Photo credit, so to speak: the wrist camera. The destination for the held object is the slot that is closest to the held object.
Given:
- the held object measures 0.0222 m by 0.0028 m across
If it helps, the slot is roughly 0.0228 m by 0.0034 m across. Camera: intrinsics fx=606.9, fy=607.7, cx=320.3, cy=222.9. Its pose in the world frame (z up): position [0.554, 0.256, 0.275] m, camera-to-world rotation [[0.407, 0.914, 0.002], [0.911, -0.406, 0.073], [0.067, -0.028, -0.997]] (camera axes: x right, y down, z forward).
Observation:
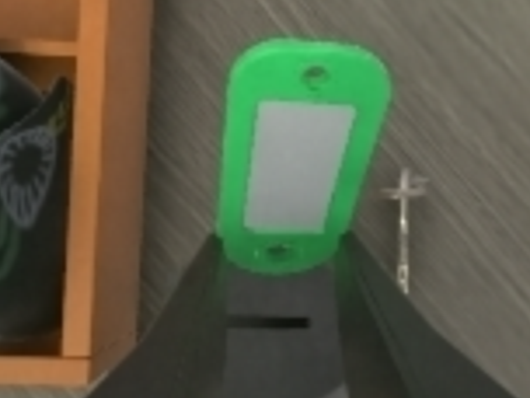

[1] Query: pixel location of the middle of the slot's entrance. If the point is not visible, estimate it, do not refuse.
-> (261, 322)
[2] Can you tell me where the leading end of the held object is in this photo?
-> (274, 269)
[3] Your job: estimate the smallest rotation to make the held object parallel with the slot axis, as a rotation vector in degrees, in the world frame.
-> [1, 1, 0]
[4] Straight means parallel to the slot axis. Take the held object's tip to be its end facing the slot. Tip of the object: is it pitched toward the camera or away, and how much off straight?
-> Toward, 2°
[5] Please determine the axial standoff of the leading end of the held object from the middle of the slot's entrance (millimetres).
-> 26.4
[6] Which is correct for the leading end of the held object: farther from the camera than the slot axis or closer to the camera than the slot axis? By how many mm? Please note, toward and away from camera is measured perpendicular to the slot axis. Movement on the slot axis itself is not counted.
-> 3.0 mm closer
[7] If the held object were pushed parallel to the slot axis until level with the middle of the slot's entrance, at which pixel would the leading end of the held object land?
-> (262, 334)
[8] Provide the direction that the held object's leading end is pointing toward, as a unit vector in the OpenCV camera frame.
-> [-0.17, 0.63, 0.76]
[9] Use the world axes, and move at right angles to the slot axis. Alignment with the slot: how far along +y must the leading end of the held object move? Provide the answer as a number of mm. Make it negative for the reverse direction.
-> 0.9
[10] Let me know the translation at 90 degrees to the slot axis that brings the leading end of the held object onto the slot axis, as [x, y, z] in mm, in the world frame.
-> [-2.3, 0.9, -1.8]
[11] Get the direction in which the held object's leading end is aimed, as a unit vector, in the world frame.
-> [0.50, -0.36, -0.79]
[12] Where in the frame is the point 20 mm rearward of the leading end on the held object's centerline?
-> (288, 199)
